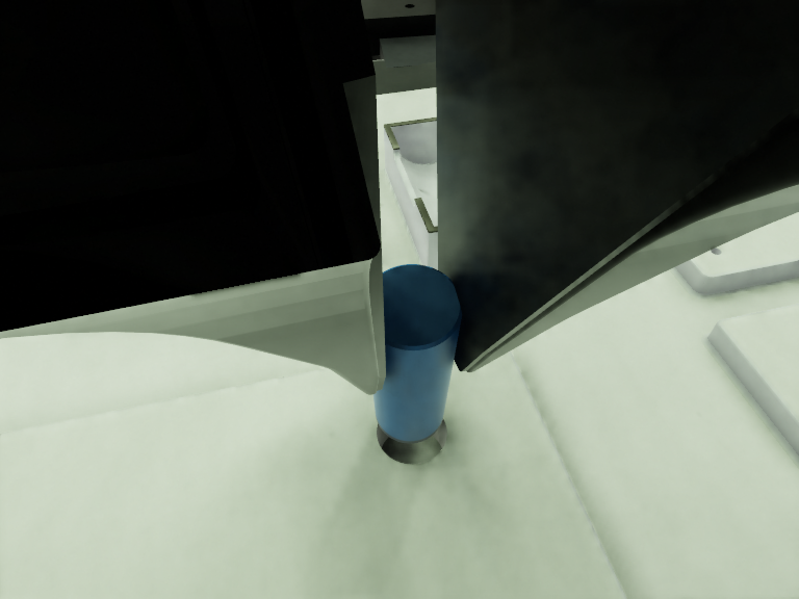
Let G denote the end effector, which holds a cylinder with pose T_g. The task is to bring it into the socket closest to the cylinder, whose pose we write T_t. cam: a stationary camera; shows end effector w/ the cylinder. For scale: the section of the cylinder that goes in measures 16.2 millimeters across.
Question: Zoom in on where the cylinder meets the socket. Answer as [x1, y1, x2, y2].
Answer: [180, 140, 600, 560]
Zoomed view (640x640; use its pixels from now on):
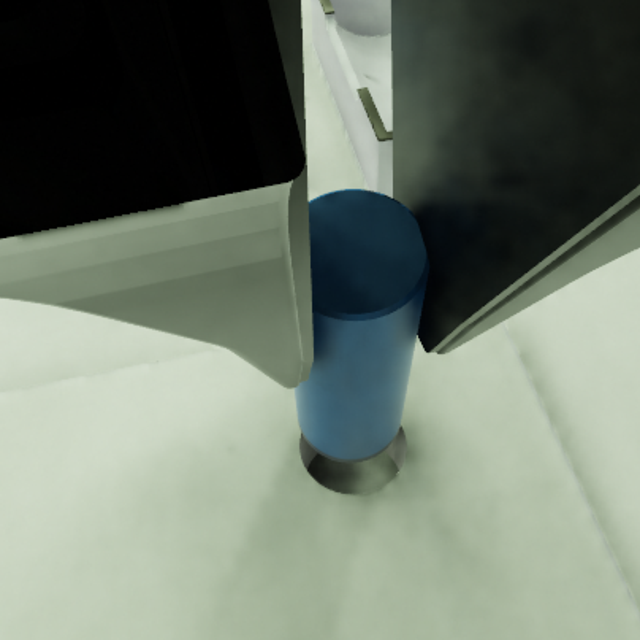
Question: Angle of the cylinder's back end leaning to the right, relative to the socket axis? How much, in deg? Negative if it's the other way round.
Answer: 0.9
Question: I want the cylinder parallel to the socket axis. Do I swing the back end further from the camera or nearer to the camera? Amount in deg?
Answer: further, 11.7°
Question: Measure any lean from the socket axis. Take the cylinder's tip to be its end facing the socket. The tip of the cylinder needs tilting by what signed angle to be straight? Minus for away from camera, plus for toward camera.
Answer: +11.7°
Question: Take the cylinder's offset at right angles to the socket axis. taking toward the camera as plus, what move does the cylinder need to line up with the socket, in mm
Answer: +2.0 mm
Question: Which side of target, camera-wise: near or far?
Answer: Far.
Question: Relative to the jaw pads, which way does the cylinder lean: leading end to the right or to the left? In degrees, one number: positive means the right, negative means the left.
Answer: 0.0
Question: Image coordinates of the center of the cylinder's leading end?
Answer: (349, 412)
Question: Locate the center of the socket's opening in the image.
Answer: (353, 443)
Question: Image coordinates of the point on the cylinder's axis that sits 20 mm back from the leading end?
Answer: (351, 361)
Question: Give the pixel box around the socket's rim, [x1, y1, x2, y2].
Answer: [299, 398, 405, 492]
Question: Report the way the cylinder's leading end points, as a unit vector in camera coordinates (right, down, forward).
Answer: [0.00, 0.51, 0.86]
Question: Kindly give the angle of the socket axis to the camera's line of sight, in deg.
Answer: 29.3°
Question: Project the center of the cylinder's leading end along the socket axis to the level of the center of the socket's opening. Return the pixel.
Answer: (349, 432)
